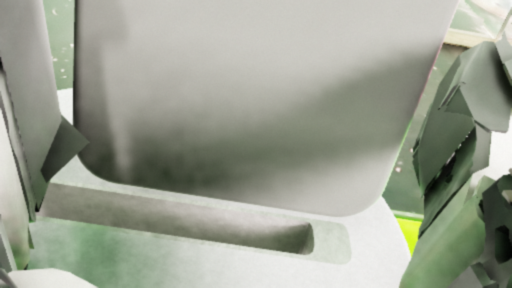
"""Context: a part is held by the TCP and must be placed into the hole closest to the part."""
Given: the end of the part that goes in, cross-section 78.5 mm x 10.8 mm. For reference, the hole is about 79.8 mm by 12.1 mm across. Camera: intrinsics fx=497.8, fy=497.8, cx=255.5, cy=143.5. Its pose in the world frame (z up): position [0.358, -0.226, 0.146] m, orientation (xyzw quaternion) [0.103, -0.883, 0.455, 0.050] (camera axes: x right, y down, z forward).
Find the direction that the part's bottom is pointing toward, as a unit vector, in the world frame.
[0.00, 0.11, -0.99]
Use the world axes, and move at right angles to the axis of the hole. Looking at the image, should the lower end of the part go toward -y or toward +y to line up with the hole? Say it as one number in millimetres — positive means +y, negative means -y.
8.2
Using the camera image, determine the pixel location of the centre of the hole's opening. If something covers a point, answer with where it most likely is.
(162, 216)
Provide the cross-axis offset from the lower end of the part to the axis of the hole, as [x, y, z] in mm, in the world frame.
[14.7, 8.2, 0.0]
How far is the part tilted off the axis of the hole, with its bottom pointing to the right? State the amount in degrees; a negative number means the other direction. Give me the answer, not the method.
-1
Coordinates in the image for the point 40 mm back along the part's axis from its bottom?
(256, 50)
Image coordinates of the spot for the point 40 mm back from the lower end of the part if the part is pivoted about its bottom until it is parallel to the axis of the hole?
(254, 57)
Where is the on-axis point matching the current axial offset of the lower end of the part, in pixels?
(163, 201)
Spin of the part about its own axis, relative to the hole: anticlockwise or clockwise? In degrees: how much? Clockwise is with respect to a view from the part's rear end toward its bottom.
Anticlockwise, 1 deg
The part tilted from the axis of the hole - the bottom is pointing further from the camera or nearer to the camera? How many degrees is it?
Nearer, 6 deg
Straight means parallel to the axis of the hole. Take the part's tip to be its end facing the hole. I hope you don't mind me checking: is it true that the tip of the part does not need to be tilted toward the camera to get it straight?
Yes
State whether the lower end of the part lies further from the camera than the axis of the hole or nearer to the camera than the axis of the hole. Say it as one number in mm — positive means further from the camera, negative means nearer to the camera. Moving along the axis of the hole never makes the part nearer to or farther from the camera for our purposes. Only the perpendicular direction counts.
6.2
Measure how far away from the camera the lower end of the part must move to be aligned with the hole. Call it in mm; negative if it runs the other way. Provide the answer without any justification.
-6.2
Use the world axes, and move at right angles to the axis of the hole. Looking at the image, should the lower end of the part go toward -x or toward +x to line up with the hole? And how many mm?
+x, 14.7 mm
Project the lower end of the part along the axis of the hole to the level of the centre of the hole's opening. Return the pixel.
(224, 207)
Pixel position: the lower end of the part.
(227, 193)
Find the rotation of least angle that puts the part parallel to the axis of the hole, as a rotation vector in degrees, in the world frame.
[-6, 0, 0]
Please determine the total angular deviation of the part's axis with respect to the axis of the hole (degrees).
6 deg
